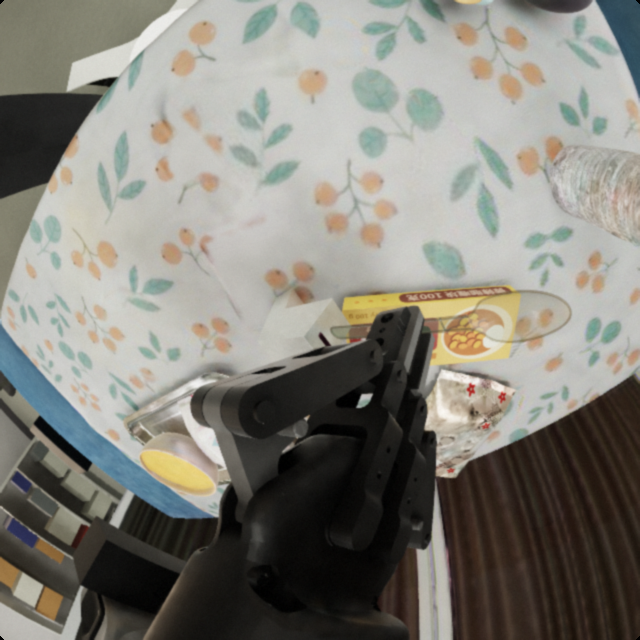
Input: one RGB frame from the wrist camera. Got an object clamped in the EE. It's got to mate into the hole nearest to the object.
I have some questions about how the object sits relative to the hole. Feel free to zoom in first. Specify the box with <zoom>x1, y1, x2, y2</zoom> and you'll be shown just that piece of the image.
<zoom>300, 280, 400, 380</zoom>
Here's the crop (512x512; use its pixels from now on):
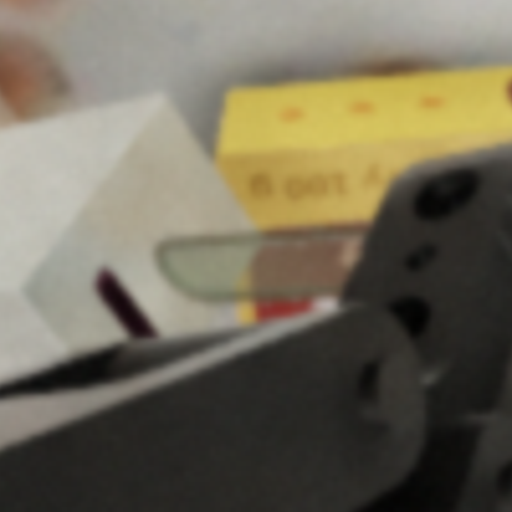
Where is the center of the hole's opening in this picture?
[131, 317]
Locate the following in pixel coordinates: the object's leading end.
[163, 273]
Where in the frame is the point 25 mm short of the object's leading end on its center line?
[327, 260]
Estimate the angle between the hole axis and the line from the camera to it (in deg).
43.6°
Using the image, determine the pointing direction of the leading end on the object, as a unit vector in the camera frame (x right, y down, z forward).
[-0.68, 0.09, 0.72]
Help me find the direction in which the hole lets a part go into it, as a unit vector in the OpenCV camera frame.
[-0.67, 0.11, 0.73]
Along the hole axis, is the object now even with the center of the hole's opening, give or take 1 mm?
yes
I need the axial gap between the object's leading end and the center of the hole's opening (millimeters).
0.2 mm
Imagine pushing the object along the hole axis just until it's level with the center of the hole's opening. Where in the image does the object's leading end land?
[162, 273]
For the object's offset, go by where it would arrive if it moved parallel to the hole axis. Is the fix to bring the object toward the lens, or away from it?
Toward the lens, 5.8 mm.
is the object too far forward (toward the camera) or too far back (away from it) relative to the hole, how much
too far back, 5.8 mm
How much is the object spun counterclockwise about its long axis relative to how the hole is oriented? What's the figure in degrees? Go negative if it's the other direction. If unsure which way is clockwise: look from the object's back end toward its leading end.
+2.6
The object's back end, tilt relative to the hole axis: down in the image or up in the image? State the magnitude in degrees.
down, 1.0°
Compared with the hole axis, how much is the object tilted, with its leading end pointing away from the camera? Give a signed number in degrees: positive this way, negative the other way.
-0.7
